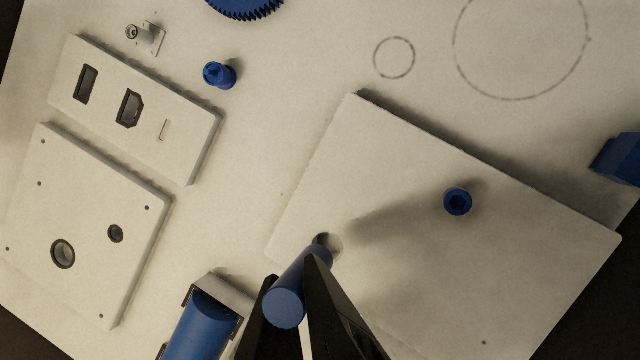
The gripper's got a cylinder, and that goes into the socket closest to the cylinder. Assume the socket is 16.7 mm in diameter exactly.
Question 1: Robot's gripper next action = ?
Shift the cylinder 1.9 mm left and 2.7 mm toward the bottom of the picture. Then slide it straight in.

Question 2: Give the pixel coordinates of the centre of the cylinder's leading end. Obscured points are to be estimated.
(317, 259)

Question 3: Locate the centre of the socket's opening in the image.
(325, 246)

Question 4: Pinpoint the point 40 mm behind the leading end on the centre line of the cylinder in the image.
(290, 296)

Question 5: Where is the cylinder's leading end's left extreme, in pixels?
(301, 258)

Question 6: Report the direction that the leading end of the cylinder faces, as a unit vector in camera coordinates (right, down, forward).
[0.24, -0.13, 0.96]

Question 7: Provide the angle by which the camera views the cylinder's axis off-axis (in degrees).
25°

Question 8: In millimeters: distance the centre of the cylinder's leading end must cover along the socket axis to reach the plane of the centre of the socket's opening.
28.6 mm

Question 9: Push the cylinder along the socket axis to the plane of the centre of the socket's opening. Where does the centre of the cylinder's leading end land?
(329, 242)

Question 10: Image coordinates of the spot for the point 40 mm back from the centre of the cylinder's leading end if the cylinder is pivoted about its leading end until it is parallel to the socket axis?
(291, 295)
